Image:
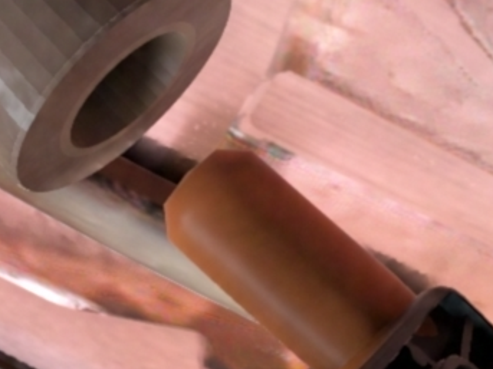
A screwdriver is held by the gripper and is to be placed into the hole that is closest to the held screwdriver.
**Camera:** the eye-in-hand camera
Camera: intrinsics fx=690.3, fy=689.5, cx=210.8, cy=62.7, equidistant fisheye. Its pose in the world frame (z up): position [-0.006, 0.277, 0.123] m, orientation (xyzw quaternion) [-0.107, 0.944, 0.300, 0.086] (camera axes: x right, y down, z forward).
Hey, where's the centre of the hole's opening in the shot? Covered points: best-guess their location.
(130, 91)
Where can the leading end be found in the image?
(186, 173)
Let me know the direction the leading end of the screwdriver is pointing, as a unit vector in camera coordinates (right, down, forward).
[-0.74, -0.67, 0.06]
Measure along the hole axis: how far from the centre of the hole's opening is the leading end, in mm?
9.0 mm
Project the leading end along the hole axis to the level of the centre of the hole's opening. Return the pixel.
(140, 126)
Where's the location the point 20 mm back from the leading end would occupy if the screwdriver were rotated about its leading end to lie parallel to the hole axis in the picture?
(297, 282)
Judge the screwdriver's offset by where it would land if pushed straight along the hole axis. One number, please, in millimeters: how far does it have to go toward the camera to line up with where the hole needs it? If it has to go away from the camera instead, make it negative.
+12.5 mm
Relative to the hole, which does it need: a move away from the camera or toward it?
toward
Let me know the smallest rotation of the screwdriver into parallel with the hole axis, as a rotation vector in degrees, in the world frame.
[6, 10, 7]
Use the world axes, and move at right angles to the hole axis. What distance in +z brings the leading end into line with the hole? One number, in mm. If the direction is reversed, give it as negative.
6.5
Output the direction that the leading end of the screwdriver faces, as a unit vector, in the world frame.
[0.89, -0.39, -0.25]
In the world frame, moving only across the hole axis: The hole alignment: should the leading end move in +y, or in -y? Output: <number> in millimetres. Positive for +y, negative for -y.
-10.9
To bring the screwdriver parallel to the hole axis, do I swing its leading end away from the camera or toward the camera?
away
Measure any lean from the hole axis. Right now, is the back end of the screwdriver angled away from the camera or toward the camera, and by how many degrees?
Away from the camera, 13 degrees
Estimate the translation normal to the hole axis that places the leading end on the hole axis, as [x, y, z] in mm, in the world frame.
[0.1, -10.9, 6.5]
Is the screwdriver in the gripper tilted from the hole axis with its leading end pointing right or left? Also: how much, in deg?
2° left
